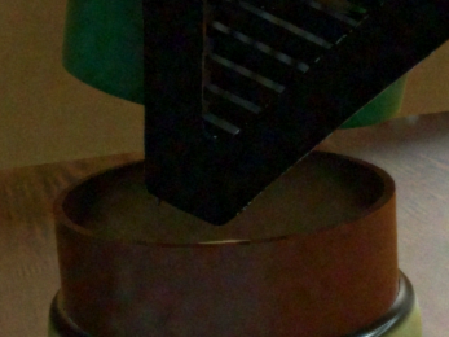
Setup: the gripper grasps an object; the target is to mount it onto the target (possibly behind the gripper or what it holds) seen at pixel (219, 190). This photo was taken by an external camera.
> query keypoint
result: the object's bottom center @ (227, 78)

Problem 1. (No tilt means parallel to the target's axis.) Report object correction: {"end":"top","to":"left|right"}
{"end":"top","to":"left"}
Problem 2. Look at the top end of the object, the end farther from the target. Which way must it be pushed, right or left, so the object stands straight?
Left
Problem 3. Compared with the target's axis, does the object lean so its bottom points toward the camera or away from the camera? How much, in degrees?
away, 3°
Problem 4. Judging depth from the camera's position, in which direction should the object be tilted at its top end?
Away from the camera's position
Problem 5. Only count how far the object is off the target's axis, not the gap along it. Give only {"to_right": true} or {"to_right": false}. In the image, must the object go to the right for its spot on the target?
{"to_right": false}
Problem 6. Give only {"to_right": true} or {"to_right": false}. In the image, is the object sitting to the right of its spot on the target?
{"to_right": true}
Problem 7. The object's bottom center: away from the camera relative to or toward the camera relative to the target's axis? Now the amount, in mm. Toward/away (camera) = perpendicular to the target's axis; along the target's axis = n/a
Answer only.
away, 28.0 mm
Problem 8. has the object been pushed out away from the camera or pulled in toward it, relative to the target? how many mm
pushed out away from the camera, 28.0 mm
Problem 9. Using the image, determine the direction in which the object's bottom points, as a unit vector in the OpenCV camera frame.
[-0.11, 0.95, 0.31]
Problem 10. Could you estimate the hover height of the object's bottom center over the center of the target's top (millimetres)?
14.5 mm
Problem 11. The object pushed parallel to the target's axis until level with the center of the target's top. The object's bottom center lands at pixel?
(232, 149)
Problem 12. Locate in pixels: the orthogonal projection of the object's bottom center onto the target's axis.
(213, 109)
